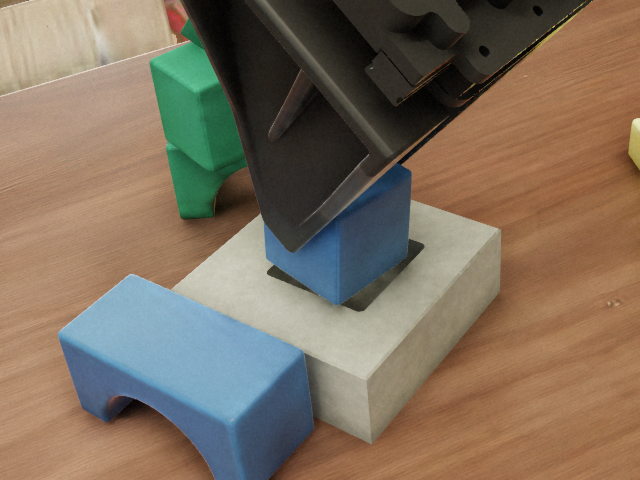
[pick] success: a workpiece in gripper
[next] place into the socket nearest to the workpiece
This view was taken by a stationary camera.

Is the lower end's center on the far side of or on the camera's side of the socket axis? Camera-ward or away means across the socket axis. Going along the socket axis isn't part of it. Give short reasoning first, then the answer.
Lower end at [336, 258], socket at [346, 259]
Gap along the axis ≈ 3.0 mm
Pushed straight in, it lands at [337, 266]
Its miss has a component of 6.5 px towards the camera
Scale that way ≈ 2.27 px/mm
Offset = 6.5 / 2.27 = 2.9 mm
So: camera's side
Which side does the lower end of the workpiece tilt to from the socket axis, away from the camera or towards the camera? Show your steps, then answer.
Lower end at [336, 258]
10 mm back along its center line: [336, 230]
If it were straight, that would be at [333, 229]
The difference has a component of 0.8 px towards the camera
At about 2.25 px/mm, that's 0.8 / 2.25 = 0.4 mm
Its rear end leans asin(0.4 / 10) = 2° that way, so its lower end points away from the camera
So: away
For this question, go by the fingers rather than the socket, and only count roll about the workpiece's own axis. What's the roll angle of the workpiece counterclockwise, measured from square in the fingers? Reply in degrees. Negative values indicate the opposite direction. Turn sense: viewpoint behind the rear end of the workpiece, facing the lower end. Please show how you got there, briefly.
Across its lower end, its midline runs from [300, 235] to [374, 282]
Square in the fingers, that would run from [296, 238] to [378, 279]
So it's rolled about 6° clockwise
So: -6
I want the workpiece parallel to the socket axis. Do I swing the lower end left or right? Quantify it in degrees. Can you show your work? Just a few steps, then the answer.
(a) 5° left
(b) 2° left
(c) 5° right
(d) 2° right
Lower end at [336, 258]
10 mm back along its center line: [336, 230]
If it were straight, that would be at [333, 229]
The difference has a component of 2.9 px right
At about 3.7 px/mm, that's 2.9 / 3.7 = 0.8 mm
Its rear end leans asin(0.8 / 10) = 5° that way, so its lower end points left
So: c
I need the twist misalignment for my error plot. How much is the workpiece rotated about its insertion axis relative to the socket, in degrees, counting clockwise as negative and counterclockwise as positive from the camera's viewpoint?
-9°
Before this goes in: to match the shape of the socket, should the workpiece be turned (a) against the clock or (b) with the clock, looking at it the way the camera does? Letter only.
a
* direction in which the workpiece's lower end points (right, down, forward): [0.01, 0.77, 0.64]
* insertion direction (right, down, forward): [0.09, 0.79, 0.61]
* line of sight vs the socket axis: 51°
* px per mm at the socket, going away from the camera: 2.2
